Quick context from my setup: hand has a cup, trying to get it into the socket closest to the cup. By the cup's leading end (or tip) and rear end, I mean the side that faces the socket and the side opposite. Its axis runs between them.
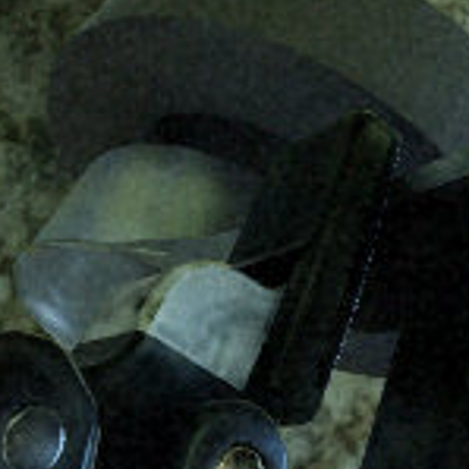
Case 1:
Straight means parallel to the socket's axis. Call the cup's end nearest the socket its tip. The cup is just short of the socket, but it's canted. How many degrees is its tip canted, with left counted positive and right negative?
+7°
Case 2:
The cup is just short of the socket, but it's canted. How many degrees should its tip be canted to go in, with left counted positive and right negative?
-7°
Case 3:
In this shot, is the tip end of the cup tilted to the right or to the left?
It's tilted to the left.
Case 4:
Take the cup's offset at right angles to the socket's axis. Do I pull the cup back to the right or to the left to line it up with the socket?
right
